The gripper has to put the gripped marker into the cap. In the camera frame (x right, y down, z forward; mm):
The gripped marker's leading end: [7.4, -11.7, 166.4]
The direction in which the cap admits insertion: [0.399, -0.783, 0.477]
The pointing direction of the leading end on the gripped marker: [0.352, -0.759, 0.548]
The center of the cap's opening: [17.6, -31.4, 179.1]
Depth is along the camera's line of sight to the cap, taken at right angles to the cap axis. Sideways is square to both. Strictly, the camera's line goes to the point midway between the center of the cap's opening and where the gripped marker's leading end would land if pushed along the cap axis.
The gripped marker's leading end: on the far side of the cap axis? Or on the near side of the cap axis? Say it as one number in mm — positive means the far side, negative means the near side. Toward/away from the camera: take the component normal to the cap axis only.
-0.6
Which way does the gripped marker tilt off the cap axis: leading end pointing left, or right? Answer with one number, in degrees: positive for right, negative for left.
-2
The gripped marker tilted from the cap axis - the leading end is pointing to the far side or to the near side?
far side
